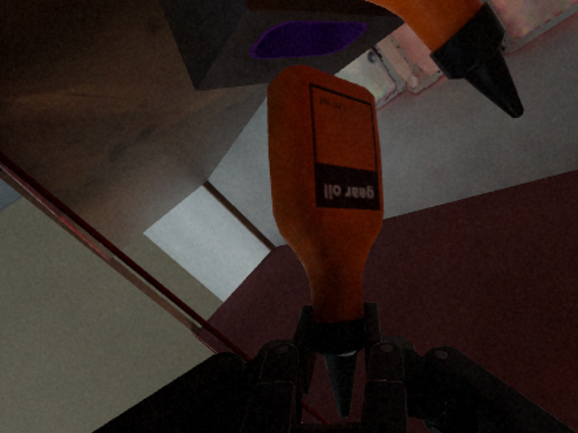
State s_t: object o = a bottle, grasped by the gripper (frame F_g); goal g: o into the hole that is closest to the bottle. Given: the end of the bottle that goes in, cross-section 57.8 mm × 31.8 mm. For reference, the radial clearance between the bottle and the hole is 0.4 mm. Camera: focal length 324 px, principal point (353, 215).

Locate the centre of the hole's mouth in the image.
(311, 40)
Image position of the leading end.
(323, 88)
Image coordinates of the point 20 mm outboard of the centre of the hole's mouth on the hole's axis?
(325, 80)
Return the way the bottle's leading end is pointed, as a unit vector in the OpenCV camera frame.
[-0.07, -0.99, 0.13]
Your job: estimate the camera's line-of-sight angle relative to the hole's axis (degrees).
70°
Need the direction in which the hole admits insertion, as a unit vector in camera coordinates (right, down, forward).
[-0.33, -0.93, -0.15]
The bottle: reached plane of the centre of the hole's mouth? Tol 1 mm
No
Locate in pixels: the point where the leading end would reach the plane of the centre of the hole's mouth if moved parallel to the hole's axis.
(307, 43)
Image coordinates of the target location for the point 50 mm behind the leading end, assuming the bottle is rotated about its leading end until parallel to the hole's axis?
(354, 179)
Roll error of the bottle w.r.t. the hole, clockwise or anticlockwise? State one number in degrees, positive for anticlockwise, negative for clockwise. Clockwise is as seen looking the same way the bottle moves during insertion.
-1
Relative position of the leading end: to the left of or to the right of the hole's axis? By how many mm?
Left, 2 mm
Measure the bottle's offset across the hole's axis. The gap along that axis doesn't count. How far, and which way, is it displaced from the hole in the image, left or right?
2 mm left
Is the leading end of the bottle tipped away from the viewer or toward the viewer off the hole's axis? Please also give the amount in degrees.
Away, 17°
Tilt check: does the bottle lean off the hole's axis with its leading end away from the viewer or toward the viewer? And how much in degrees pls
Away, 17°
